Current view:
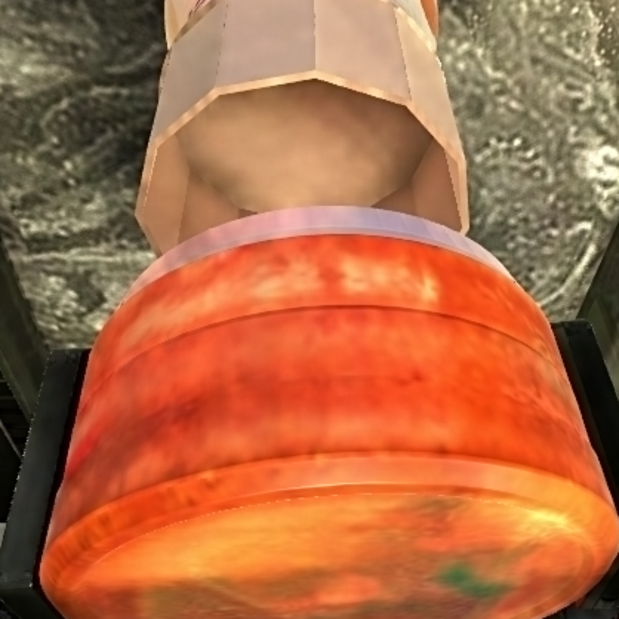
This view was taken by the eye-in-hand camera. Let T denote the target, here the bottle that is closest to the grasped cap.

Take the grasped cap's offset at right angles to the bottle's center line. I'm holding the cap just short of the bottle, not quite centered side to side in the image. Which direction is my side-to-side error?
Rightward.
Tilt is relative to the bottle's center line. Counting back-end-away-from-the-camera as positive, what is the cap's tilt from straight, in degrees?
3 degrees
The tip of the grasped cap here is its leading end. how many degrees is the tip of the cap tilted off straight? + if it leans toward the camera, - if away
+3°
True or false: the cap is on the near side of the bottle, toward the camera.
True
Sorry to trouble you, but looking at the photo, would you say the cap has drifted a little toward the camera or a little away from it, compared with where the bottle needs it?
toward
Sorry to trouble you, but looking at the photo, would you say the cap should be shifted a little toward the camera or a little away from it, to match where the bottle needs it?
away
